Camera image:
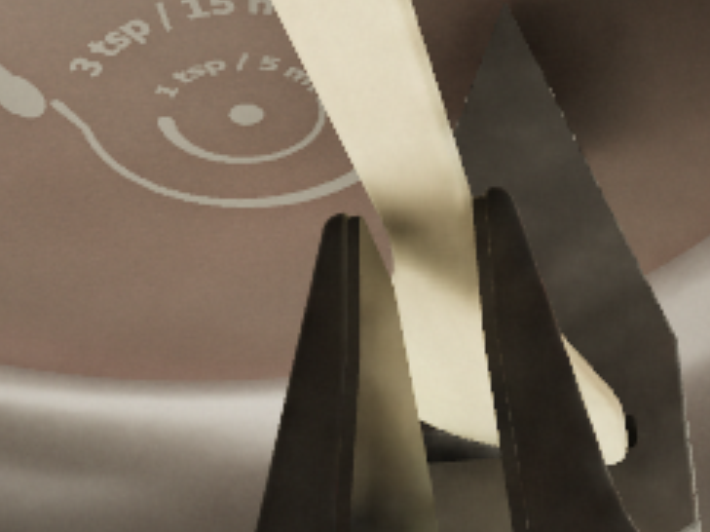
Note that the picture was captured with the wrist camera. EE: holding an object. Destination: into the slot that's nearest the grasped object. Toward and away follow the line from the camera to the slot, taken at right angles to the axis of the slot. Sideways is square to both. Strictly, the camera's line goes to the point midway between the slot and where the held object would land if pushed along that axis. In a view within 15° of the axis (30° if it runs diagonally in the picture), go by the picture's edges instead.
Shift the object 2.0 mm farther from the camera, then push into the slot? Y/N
No. Tilt the object's rear end 2 deg farther from the camera, pivoting on its leading end. Turn it 17 deg counterclockwise, as seen from its rear end. Then make that move, and push it straight in.
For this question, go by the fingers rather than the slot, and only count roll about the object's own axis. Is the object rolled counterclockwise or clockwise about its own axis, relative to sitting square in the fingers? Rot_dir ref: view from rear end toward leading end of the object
Clockwise
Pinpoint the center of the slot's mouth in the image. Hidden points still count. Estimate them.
(519, 440)
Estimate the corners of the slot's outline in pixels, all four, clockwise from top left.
(405, 433), (635, 414), (638, 447), (405, 465)
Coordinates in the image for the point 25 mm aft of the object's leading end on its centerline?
(491, 372)
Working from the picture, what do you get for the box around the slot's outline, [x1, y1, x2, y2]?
[405, 414, 638, 465]
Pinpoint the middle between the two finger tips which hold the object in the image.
(437, 241)
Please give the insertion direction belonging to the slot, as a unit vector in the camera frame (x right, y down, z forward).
[0.20, 0.51, 0.84]
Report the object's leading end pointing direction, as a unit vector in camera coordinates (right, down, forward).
[0.16, 0.48, 0.86]
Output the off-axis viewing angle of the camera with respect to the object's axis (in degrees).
19
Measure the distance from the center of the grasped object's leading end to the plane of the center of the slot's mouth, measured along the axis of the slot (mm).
3.6
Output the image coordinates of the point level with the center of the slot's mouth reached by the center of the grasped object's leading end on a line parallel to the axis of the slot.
(525, 453)
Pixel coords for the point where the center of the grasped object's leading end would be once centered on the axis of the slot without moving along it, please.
(514, 430)
